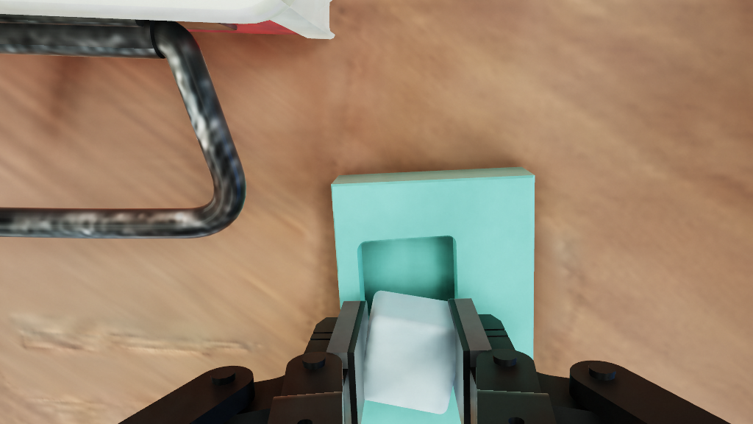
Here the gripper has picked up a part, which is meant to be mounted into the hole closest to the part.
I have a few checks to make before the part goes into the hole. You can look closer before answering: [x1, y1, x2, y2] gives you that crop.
[270, 154, 540, 424]
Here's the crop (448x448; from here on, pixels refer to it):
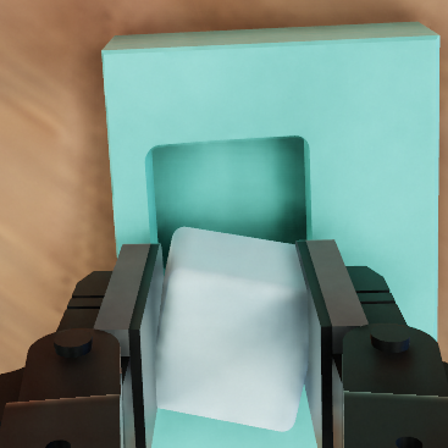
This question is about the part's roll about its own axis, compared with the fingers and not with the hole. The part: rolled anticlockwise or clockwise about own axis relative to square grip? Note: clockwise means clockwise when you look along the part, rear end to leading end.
clockwise
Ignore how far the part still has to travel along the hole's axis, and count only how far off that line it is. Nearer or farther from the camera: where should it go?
nearer
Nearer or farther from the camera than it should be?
farther
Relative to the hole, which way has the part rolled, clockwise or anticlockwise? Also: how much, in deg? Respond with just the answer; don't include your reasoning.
clockwise, 14.5°
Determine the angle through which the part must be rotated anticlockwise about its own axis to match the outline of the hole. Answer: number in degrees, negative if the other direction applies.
14.5
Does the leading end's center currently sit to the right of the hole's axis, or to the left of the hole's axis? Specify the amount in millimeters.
left, 0.2 mm
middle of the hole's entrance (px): (229, 220)
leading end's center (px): (228, 297)
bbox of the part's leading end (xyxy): [148, 217, 312, 375]
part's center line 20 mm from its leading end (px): (229, 350)
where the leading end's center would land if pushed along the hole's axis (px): (228, 286)
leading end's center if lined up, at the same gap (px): (229, 229)
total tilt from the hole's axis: 0.8°
